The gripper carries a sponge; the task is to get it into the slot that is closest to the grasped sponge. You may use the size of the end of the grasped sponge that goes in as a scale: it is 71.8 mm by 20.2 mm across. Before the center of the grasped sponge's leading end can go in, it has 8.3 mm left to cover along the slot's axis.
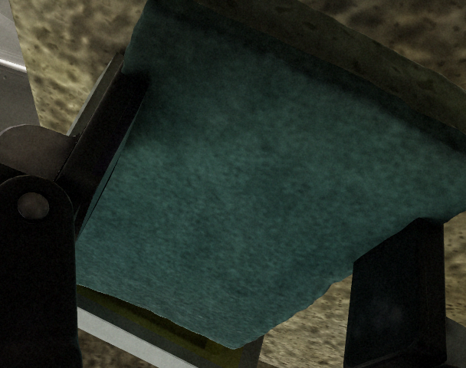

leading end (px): (151,290)

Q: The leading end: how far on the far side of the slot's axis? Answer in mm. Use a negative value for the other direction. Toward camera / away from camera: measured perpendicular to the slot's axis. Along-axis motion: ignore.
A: -3.9

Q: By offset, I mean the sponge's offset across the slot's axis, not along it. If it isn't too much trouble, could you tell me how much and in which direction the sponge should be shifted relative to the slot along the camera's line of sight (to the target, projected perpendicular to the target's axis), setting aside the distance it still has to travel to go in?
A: 3.9 mm away from the camera

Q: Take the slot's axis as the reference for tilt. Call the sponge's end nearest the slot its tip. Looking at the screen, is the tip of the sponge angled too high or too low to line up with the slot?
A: Too low

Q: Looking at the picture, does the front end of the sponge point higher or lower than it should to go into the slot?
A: lower
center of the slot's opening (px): (148,286)

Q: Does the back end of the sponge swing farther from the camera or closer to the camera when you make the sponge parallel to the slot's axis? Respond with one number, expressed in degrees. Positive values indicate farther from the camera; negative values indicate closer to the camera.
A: 3

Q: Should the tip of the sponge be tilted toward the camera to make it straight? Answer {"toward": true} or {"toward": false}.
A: {"toward": true}
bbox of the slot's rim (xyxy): [48, 217, 233, 352]
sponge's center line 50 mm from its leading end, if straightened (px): (231,259)
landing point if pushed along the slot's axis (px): (141,294)
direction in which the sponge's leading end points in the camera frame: [-0.33, 0.52, 0.78]
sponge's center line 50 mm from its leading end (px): (206,225)

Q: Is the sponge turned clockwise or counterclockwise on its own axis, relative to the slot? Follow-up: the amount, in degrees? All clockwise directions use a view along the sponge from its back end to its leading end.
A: counterclockwise, 1°
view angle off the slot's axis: 28°
